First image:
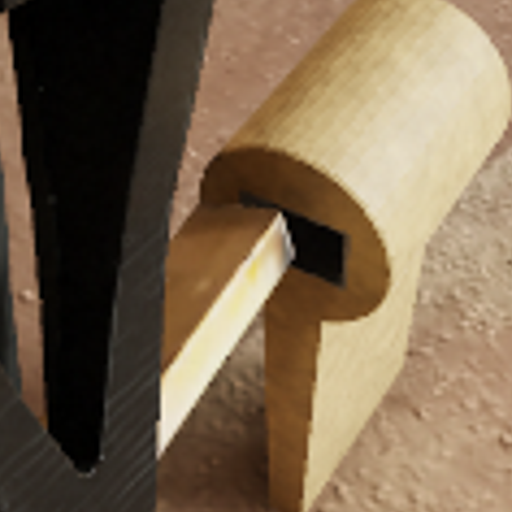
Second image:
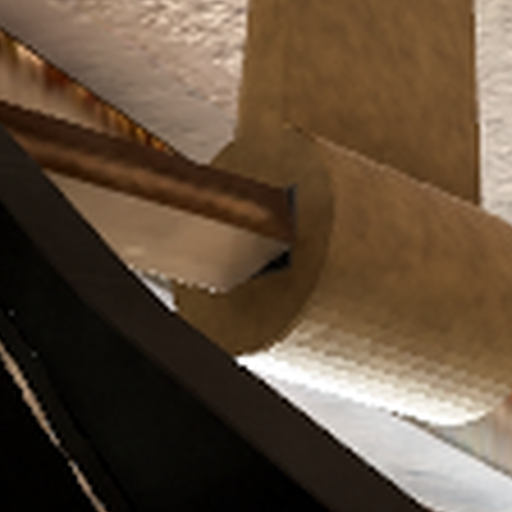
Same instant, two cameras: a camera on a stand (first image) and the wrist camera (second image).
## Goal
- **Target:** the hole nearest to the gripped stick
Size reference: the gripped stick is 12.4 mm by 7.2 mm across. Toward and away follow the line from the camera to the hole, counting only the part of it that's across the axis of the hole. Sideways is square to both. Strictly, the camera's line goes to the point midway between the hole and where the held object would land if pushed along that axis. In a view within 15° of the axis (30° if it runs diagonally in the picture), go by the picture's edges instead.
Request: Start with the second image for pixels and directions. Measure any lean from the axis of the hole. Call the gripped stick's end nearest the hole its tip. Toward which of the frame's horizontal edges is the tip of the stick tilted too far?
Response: Toward the top edge

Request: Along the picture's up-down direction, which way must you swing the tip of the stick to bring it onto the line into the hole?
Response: Downward

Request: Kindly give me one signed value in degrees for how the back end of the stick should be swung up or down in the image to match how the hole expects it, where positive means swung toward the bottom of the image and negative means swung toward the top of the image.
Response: -3°

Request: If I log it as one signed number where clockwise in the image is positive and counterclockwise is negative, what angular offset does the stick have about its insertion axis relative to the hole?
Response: -19°

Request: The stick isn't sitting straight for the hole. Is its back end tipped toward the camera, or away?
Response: Away

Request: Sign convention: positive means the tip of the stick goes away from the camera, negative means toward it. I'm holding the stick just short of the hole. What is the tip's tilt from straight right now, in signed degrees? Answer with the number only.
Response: -4

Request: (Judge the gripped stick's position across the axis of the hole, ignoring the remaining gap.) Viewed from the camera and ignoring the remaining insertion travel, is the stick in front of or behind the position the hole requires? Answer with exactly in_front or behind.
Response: in_front

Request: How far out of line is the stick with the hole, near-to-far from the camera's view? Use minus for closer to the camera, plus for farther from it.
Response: -5 mm
